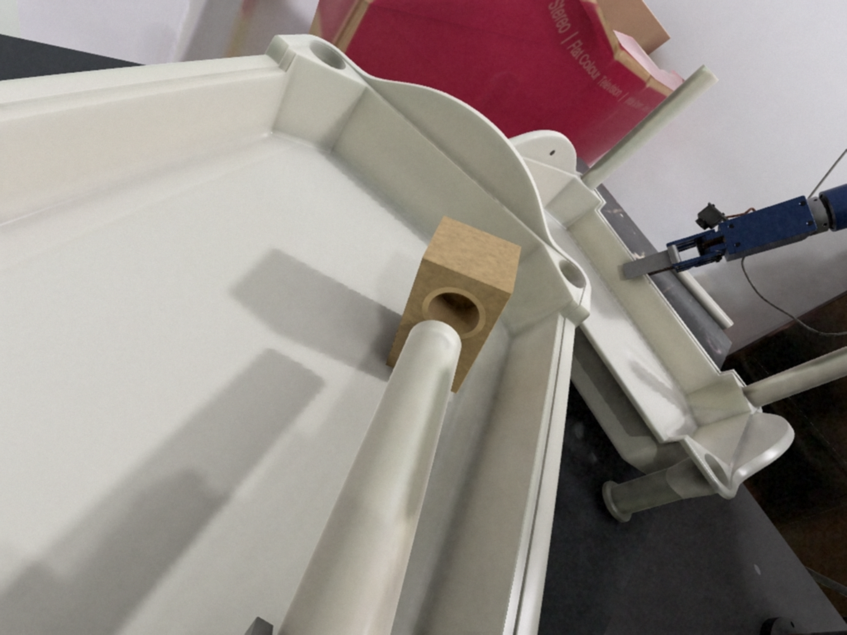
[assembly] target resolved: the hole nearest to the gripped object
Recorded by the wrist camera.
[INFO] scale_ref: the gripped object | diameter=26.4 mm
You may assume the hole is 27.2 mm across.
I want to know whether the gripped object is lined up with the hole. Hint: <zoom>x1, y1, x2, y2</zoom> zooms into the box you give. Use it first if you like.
<zoom>280, 290, 590, 600</zoom>
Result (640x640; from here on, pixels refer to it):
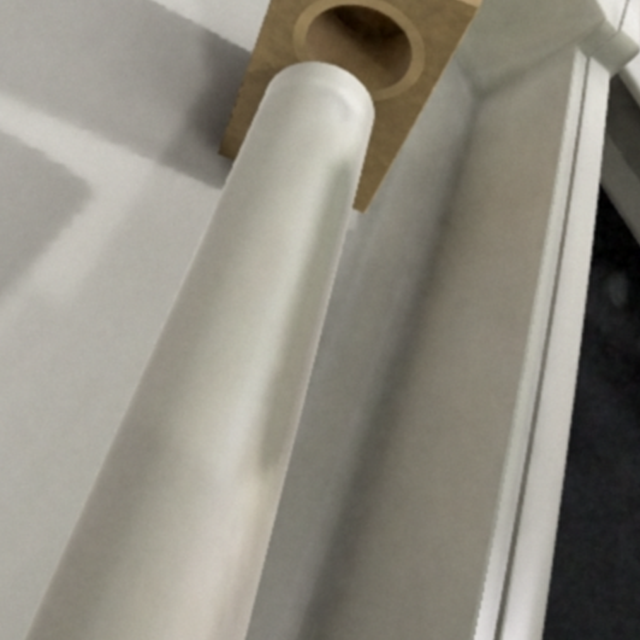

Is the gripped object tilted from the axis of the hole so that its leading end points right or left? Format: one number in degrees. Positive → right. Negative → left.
-1

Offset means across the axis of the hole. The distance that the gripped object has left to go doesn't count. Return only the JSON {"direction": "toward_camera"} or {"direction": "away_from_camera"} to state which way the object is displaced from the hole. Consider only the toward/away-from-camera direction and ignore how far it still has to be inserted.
{"direction": "away_from_camera"}

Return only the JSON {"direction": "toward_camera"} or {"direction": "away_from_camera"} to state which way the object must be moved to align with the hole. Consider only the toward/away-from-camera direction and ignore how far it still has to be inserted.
{"direction": "toward_camera"}

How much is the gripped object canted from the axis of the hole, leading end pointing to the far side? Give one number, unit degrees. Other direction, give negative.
8

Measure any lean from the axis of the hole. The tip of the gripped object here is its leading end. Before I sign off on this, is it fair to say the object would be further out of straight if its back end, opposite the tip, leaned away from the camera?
No

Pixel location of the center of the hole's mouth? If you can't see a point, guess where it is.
[357, 49]

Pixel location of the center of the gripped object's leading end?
[319, 108]

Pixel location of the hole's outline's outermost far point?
[344, 87]

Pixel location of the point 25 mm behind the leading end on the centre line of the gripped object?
[296, 173]

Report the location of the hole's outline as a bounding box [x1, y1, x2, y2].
[305, 4, 412, 91]

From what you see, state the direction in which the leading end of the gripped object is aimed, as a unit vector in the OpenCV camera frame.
[0.21, -0.51, 0.83]

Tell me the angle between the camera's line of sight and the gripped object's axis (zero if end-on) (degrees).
36

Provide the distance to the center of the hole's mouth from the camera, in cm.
22.4 cm

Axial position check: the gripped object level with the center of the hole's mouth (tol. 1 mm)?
no

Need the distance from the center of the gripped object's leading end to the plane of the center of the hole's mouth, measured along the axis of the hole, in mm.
18.9

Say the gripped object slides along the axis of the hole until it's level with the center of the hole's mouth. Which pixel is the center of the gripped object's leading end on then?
[337, 59]
